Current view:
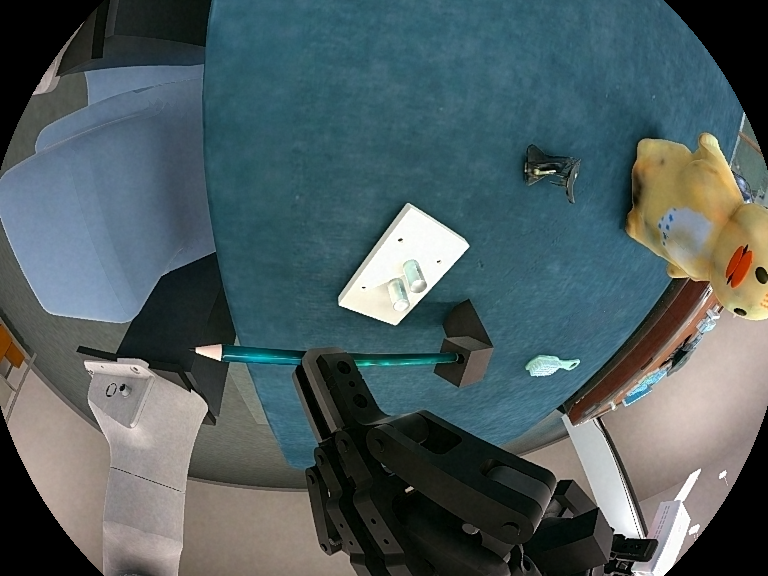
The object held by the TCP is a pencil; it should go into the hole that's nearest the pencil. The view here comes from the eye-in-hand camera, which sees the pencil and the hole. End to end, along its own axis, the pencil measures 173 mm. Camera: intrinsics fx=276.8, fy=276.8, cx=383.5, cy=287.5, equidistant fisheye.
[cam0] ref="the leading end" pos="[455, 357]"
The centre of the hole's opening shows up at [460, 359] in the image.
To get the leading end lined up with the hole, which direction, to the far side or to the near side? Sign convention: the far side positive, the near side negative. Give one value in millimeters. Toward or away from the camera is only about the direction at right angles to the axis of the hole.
-2.9
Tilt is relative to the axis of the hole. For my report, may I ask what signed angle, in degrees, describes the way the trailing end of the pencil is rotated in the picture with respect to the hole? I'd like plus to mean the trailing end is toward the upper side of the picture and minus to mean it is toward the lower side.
+4°
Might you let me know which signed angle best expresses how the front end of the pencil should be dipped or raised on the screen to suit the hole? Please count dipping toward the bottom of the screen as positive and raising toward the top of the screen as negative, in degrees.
-4°
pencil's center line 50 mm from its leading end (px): [409, 359]
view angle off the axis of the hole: 34°
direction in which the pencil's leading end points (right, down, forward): [0.75, 0.16, 0.64]
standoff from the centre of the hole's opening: 1.4 mm
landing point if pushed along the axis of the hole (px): [456, 357]
